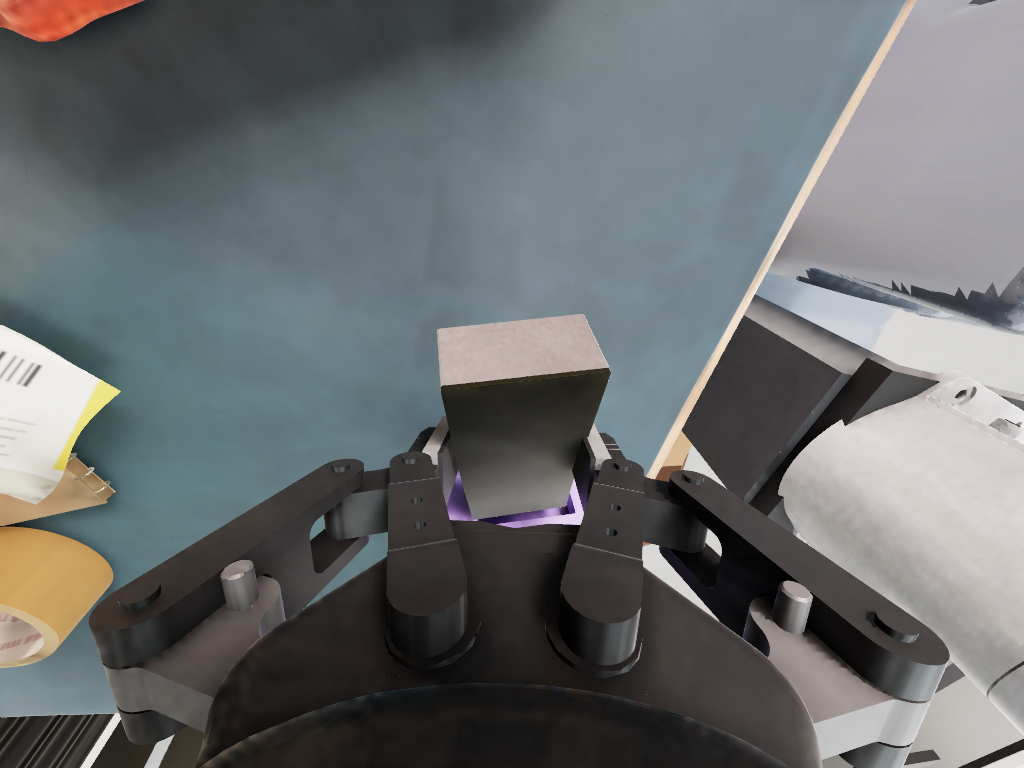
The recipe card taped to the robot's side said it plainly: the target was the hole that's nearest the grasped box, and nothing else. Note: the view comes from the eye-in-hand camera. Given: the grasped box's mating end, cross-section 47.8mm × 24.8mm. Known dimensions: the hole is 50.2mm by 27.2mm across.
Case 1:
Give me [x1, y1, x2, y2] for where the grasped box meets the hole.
[400, 290, 650, 540]
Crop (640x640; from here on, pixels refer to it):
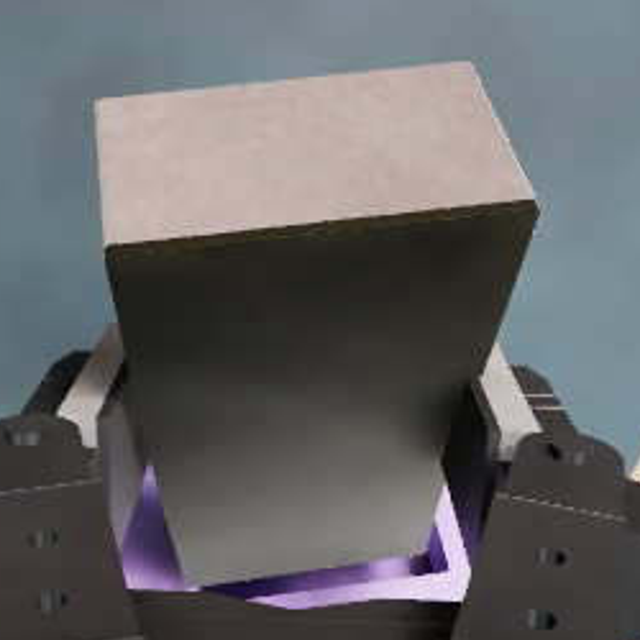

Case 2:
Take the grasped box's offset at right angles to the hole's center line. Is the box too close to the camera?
No.

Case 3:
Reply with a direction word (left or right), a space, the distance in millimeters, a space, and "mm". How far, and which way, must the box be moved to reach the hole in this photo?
right 3.5 mm

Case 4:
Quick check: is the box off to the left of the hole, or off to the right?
It's off to the left.

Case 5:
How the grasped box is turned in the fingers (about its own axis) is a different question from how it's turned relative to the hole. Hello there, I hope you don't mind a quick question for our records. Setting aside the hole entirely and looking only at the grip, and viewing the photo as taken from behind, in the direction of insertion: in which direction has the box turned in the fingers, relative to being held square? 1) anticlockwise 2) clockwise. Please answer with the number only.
1

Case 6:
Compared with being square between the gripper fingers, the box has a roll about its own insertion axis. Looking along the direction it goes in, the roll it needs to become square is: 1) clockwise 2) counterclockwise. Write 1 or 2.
1

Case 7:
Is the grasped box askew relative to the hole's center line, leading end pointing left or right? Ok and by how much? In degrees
1.0 degrees left

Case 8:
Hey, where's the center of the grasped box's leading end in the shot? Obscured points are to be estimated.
(297, 511)

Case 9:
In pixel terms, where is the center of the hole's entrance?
(314, 522)

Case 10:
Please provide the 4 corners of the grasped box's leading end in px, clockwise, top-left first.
(176, 470), (398, 440), (425, 554), (186, 588)

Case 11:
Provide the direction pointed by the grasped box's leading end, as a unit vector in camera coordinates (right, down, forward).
[0.00, 0.60, 0.80]

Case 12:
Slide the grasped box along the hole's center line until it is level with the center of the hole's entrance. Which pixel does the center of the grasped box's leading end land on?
(297, 513)
